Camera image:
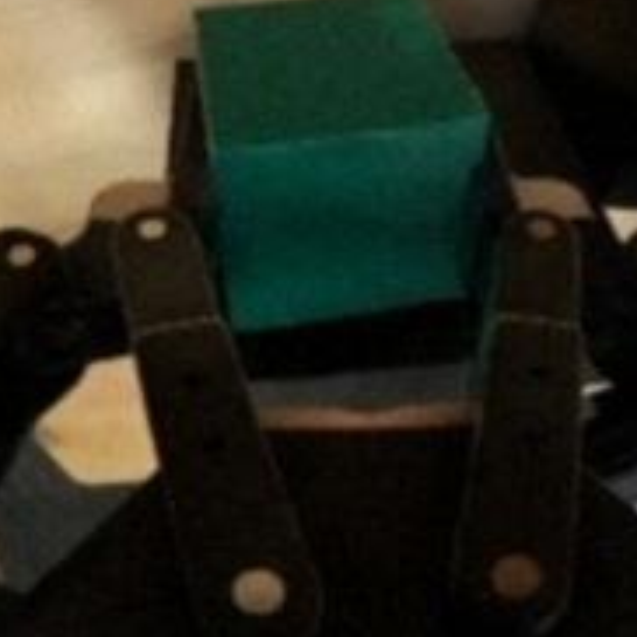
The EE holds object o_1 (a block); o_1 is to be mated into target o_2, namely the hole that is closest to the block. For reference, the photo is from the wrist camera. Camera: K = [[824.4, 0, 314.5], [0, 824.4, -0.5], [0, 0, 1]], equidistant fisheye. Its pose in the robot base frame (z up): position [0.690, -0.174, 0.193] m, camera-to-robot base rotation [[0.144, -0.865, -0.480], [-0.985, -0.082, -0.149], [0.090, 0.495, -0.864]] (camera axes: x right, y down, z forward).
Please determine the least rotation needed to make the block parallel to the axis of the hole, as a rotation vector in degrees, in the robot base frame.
[0, 0, 1]

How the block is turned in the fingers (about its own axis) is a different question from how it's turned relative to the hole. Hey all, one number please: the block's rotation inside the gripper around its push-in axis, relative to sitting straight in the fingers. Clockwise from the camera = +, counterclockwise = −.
-9°

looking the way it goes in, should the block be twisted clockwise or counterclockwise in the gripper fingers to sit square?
clockwise

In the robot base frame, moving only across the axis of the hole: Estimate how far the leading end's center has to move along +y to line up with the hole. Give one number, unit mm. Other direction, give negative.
-19.6

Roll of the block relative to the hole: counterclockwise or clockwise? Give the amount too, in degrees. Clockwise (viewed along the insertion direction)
counterclockwise, 6 degrees

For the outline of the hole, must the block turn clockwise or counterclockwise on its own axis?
clockwise

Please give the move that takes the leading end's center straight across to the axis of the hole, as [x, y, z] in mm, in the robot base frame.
[3.2, -19.6, 0.3]

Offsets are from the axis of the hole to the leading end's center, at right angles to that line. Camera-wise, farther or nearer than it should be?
Nearer

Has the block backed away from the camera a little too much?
No

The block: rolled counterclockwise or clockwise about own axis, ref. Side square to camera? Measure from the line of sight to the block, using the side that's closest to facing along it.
counterclockwise

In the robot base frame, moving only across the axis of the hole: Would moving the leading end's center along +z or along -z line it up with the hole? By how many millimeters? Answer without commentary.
+z, 0.3 mm

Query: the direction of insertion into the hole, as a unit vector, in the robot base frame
[-0.99, -0.16, 0.00]
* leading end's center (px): (329,239)
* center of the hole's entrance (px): (423,237)
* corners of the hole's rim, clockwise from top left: (302,175), (502,157), (560,304), (321,333)
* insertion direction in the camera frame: [0.02, 0.87, 0.50]
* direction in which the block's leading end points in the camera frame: [0.01, 0.87, 0.49]
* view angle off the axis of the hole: 44 degrees
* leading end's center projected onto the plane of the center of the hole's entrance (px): (329,245)
